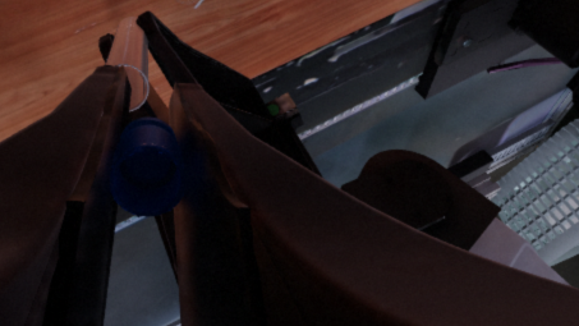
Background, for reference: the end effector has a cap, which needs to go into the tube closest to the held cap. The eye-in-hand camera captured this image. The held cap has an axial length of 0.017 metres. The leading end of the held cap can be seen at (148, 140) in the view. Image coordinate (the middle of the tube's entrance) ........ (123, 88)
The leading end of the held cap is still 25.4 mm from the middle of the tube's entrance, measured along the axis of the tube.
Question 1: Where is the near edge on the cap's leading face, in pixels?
(150, 114)

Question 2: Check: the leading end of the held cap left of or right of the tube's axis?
Right

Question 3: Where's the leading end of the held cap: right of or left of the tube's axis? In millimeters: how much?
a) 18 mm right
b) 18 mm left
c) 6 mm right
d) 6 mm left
c

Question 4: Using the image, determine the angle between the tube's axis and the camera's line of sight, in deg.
17°

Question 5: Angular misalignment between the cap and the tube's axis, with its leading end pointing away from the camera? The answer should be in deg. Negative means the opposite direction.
-1

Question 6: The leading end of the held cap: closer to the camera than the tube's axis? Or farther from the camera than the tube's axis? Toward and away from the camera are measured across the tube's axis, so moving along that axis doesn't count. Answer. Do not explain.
Farther

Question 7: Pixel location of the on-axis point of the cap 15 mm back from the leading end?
(148, 177)
